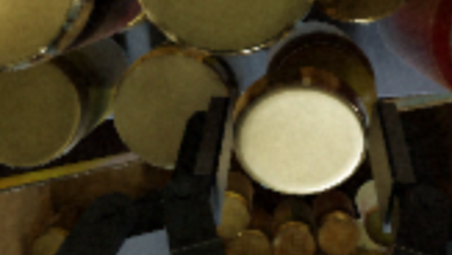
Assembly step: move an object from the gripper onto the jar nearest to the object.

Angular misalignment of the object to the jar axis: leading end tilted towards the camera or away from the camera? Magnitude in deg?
16.6 degrees towards
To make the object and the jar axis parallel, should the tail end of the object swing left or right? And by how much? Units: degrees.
5.5 degrees right
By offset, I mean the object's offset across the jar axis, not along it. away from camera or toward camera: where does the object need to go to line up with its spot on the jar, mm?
toward camera, 2.9 mm
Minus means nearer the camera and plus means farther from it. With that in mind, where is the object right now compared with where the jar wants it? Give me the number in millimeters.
+2.9 mm
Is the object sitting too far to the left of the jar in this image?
Yes
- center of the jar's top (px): (324, 99)
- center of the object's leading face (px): (299, 125)
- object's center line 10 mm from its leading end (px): (300, 141)
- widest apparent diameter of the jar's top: 106 px
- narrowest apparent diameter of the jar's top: 101 px
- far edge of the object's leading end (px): (315, 177)
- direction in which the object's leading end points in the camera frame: [0.03, -0.39, 0.92]
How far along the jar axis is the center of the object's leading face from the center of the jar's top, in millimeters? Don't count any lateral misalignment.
Can't tell exactly from this far: about 11 to 33 mm. A closer look would help.
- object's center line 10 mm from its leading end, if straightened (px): (301, 133)
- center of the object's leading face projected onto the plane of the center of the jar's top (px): (298, 113)
